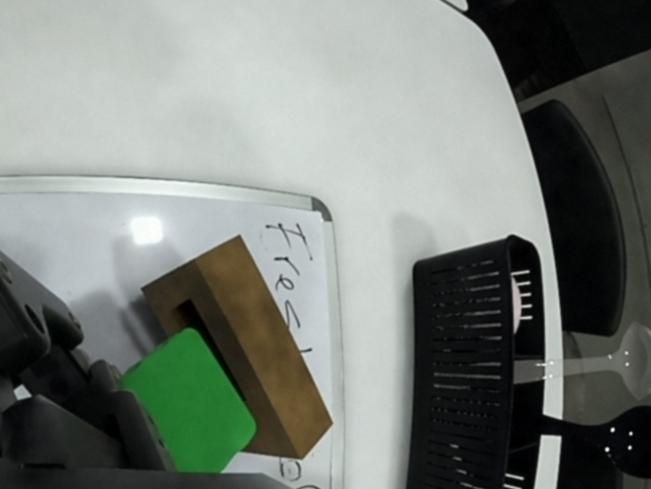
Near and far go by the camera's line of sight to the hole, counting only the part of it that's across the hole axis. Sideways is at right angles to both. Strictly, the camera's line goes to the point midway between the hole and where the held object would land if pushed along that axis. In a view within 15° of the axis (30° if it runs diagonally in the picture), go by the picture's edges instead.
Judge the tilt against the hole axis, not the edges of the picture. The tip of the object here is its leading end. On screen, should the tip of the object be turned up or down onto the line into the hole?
down
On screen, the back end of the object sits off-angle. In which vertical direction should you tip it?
Up
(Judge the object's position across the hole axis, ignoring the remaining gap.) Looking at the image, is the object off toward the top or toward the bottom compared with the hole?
It's off toward the bottom of the image.
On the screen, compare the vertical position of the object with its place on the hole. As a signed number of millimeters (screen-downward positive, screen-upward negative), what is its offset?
+12.2 mm
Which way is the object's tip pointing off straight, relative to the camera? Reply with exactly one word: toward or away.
away
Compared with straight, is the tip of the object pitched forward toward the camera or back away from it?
The tip is pitched back away from the camera.
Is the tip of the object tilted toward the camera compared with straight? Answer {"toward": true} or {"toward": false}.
{"toward": false}
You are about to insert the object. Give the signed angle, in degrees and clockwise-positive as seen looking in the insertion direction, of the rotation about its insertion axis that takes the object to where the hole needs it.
+4°
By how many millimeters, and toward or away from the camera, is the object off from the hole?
16.3 mm toward the camera.
